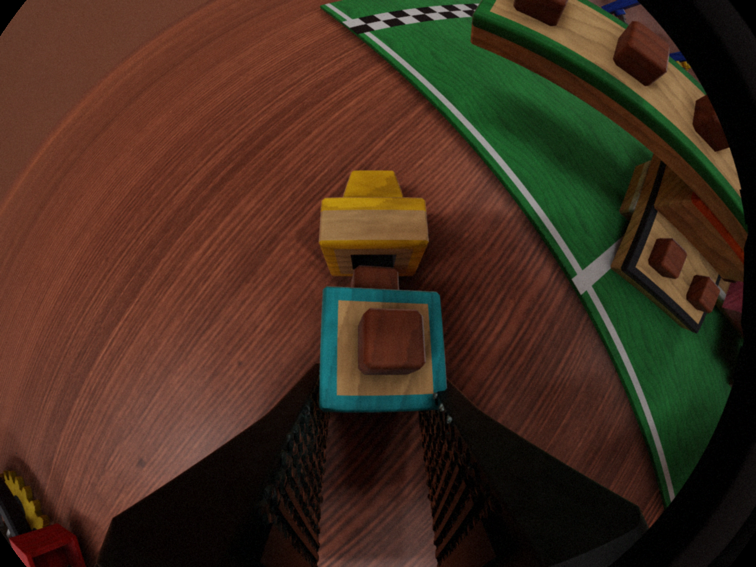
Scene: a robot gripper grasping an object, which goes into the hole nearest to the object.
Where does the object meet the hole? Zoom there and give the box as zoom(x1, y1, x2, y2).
zoom(220, 220, 470, 470)
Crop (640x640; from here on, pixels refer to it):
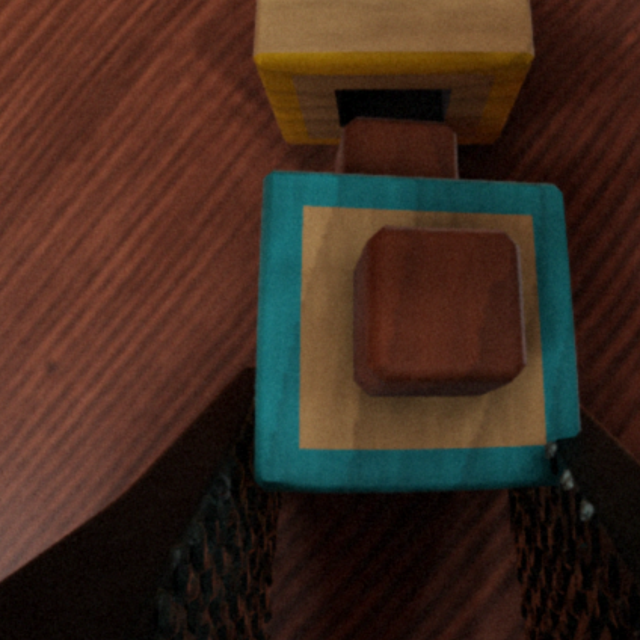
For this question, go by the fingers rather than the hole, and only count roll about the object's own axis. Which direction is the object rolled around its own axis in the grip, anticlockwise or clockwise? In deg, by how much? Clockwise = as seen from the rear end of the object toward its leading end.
clockwise, 9°
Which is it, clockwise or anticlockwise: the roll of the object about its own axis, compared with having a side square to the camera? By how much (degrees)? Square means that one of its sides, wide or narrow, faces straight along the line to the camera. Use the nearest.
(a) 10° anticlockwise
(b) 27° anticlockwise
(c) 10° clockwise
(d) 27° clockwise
c
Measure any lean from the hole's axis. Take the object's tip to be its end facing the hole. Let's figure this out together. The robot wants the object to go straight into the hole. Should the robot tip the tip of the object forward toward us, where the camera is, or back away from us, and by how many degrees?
Forward toward us, 7 degrees.
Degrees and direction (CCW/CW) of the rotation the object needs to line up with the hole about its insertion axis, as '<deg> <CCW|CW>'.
9 CCW
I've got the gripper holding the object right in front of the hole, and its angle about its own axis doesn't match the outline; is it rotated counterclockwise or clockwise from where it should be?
It's rotated 9° clockwise from where it should be.
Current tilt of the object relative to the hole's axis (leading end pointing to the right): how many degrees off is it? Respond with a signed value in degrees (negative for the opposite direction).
0
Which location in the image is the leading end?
(393, 137)
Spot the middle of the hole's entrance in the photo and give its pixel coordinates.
(392, 109)
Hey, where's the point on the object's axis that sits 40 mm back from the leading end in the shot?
(398, 466)
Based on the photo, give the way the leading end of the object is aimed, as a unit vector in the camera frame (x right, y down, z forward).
[-0.02, -0.92, 0.39]
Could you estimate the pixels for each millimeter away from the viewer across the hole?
2.7
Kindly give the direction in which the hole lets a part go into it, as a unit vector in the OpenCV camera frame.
[-0.01, -0.96, 0.28]
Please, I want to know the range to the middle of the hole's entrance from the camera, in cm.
10.1 cm
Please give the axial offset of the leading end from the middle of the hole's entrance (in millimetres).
4.0 mm
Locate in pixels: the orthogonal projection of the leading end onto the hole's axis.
(392, 139)
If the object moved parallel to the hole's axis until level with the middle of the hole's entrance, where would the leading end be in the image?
(392, 107)
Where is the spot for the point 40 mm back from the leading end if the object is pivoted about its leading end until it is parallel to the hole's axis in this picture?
(396, 465)
